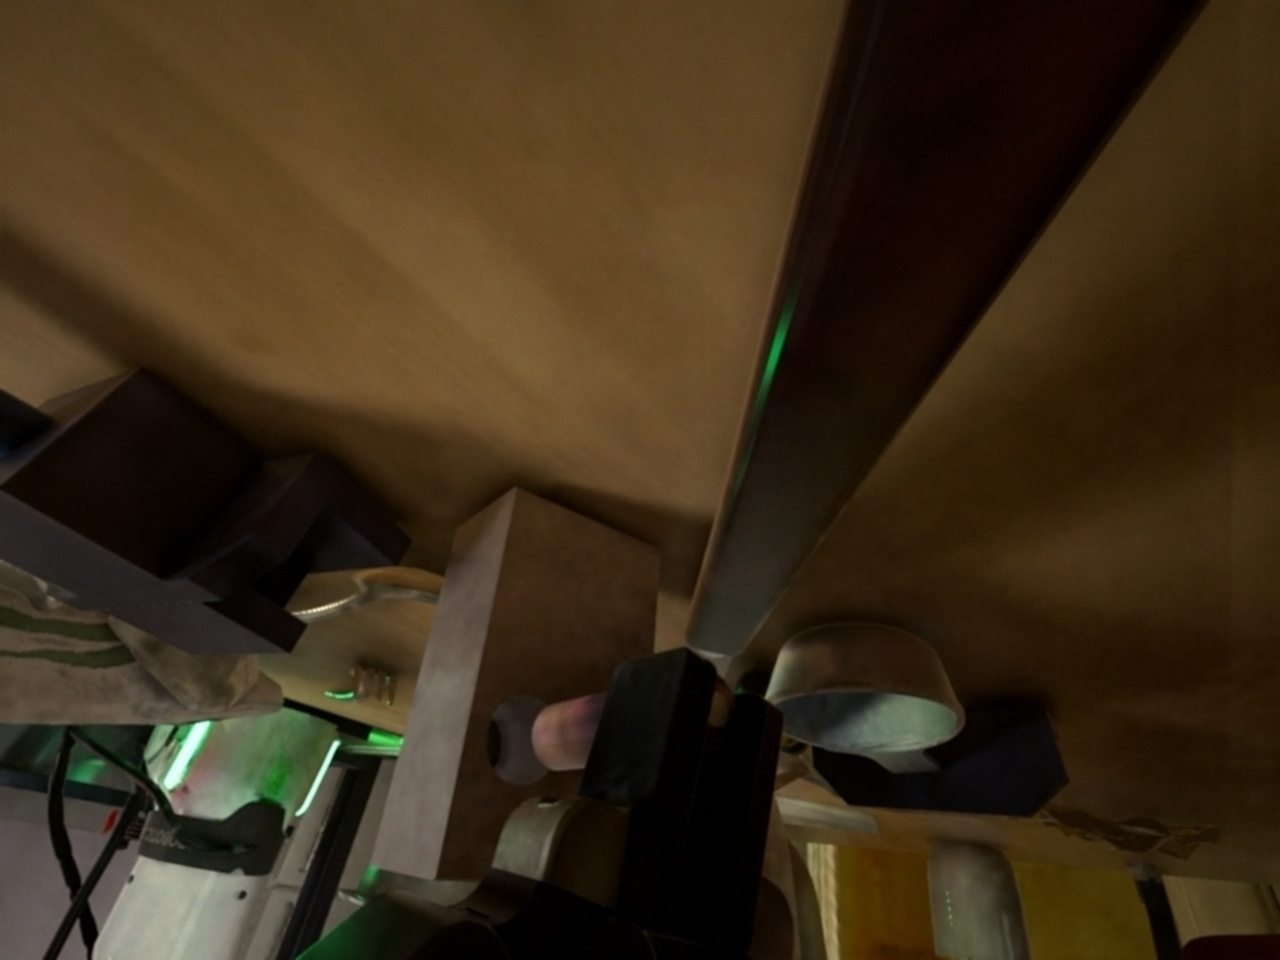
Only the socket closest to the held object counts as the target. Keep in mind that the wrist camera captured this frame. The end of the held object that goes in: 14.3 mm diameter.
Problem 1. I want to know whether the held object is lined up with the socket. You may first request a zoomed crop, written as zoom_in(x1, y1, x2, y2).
zoom_in(420, 640, 630, 850)
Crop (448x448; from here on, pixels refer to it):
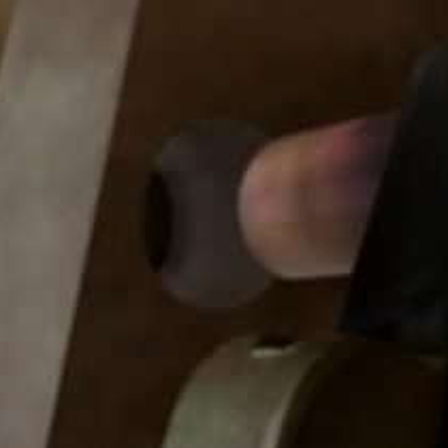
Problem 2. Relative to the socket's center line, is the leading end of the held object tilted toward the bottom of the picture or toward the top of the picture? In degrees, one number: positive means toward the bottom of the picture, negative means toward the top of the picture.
+1.2
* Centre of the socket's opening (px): (222, 210)
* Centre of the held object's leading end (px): (293, 205)
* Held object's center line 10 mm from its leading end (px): (346, 196)
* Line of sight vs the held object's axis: 32.9°
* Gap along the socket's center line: 11 mm
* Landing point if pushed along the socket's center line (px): (240, 212)
